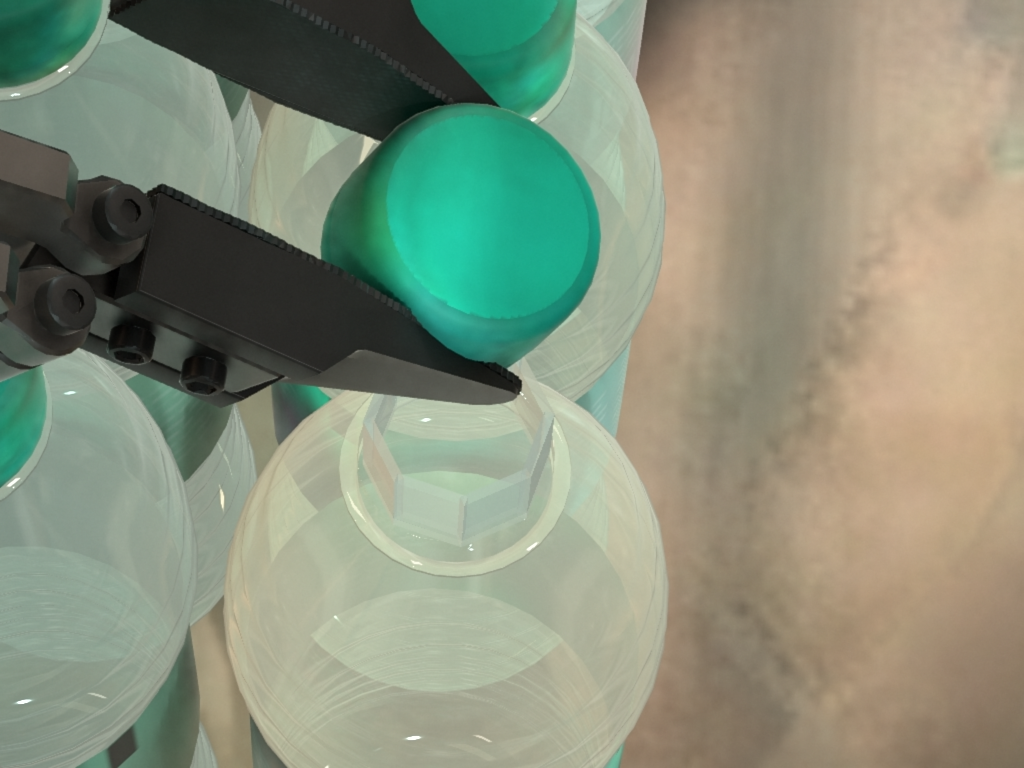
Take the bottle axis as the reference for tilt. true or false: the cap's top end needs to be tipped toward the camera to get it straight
false
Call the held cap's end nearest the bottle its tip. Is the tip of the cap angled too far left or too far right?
Too far left
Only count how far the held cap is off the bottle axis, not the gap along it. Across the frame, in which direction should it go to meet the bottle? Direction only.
right
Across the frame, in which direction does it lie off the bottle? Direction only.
left
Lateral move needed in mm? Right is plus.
3.8 mm
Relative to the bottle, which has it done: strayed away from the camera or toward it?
away
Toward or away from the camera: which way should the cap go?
Toward the camera
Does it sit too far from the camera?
Yes.
